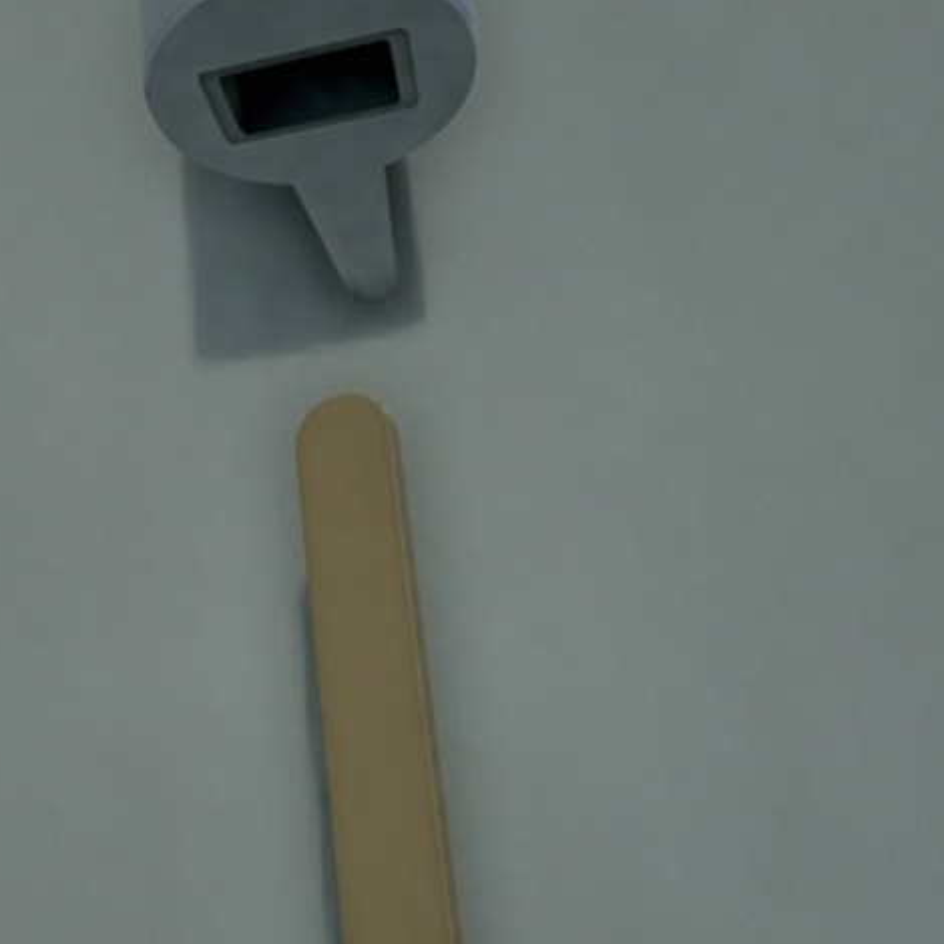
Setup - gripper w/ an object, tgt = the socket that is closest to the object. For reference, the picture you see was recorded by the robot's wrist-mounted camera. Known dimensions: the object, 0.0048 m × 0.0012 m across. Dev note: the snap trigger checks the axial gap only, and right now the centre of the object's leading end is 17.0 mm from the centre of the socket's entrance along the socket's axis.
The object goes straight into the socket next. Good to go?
No. Turn the object 13 degrees clockwise, as seen from its rear end. Then guide it straight in.

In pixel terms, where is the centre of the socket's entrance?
(311, 90)

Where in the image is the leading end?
(341, 398)

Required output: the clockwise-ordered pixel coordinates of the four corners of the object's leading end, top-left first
(292, 405), (382, 382), (391, 390), (302, 413)

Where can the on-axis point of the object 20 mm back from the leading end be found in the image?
(391, 844)

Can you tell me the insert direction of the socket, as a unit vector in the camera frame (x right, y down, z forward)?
[-0.08, -0.96, 0.27]

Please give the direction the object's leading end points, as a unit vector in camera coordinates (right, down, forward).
[-0.09, -0.96, 0.27]

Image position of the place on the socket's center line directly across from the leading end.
(344, 398)

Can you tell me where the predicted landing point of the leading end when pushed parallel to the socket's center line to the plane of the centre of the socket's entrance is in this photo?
(309, 89)

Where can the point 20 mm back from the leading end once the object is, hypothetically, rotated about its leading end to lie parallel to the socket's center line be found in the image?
(388, 845)
